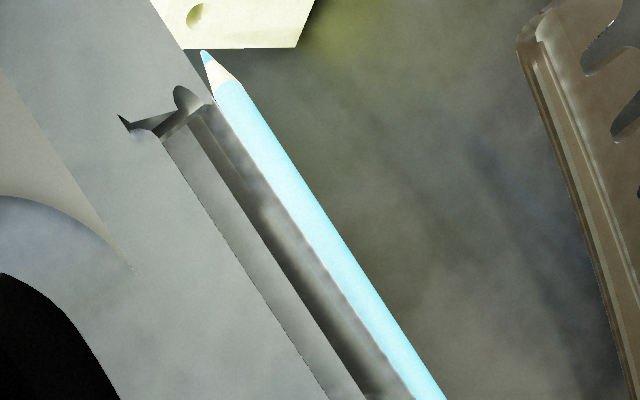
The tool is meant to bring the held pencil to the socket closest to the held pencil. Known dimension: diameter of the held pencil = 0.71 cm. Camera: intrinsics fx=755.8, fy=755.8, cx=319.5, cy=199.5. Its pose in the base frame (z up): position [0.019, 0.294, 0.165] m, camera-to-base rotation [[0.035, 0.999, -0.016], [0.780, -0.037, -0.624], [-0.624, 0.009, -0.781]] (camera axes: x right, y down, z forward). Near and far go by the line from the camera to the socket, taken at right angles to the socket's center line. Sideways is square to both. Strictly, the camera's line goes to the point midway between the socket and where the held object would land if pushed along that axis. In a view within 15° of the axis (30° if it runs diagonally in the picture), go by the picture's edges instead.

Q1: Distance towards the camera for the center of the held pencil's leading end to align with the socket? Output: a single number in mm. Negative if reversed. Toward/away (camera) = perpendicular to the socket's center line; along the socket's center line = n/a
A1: 2.9
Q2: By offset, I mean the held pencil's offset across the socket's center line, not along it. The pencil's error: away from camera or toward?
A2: Away from the camera.
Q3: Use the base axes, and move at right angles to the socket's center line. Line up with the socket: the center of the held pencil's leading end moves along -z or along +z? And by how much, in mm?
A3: +z, 0.3 mm
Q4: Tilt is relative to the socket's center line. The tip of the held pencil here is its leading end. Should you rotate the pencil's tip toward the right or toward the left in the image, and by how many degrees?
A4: Toward the left, 8°
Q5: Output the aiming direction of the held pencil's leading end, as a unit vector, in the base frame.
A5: [-0.76, -0.64, -0.06]
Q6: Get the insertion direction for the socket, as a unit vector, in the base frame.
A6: [-0.68, -0.74, 0.00]
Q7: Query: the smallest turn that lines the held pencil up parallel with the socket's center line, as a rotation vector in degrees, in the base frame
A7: [-3, 3, 8]
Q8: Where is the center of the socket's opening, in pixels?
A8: (199, 16)
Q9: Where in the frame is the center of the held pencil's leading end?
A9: (202, 51)
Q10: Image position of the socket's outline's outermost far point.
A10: (207, 25)
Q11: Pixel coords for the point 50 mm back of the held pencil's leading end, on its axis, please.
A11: (298, 202)
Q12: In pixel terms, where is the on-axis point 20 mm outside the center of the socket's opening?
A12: (244, 62)
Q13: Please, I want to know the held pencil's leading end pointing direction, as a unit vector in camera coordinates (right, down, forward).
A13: [-0.49, -0.74, 0.46]
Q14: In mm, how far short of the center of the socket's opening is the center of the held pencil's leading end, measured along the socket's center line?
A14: 5.9 mm
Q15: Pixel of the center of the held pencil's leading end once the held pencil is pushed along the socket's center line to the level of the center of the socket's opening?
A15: (189, 38)
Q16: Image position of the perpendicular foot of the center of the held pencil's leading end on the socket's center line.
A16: (212, 29)
